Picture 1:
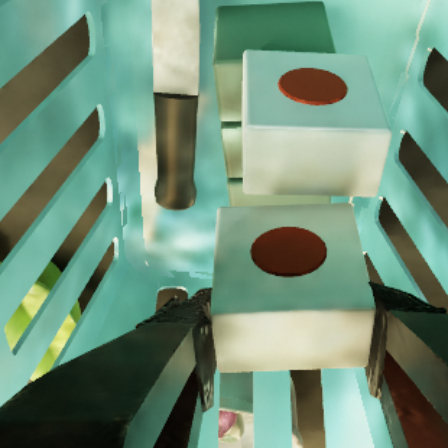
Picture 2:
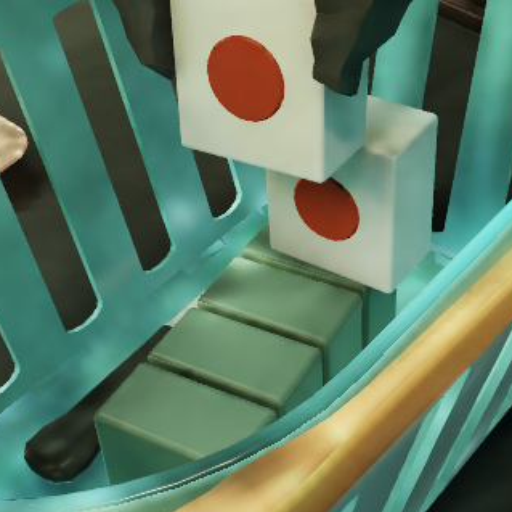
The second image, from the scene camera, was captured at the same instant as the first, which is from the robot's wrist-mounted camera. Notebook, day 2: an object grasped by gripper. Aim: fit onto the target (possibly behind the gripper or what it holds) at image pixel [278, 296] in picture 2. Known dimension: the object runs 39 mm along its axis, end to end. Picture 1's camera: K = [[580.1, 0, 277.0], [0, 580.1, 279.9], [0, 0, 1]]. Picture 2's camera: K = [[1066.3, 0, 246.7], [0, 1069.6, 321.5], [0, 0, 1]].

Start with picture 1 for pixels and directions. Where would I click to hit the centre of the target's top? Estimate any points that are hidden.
[278, 152]
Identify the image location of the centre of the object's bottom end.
[284, 233]
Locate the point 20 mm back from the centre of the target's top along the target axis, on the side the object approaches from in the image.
[282, 191]
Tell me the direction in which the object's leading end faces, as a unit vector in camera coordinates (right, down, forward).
[-0.04, -0.68, 0.73]
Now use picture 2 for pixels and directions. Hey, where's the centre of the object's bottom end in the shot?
[273, 145]
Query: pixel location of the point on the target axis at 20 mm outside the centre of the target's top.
[274, 228]
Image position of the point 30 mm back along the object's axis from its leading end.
[270, 10]
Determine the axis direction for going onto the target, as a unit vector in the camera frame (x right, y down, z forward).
[0.07, 0.75, 0.66]
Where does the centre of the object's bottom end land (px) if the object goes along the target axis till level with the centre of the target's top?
[281, 290]
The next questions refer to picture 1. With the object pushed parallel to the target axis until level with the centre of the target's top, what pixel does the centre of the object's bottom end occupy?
[277, 146]
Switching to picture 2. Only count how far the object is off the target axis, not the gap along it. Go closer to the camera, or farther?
Closer.
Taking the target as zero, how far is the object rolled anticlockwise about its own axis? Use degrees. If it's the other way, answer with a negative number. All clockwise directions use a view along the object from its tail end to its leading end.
-1
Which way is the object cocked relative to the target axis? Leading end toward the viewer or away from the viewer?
Toward
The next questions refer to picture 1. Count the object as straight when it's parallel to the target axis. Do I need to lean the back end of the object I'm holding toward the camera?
No.
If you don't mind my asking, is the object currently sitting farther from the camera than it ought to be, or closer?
closer
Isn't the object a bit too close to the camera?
Yes
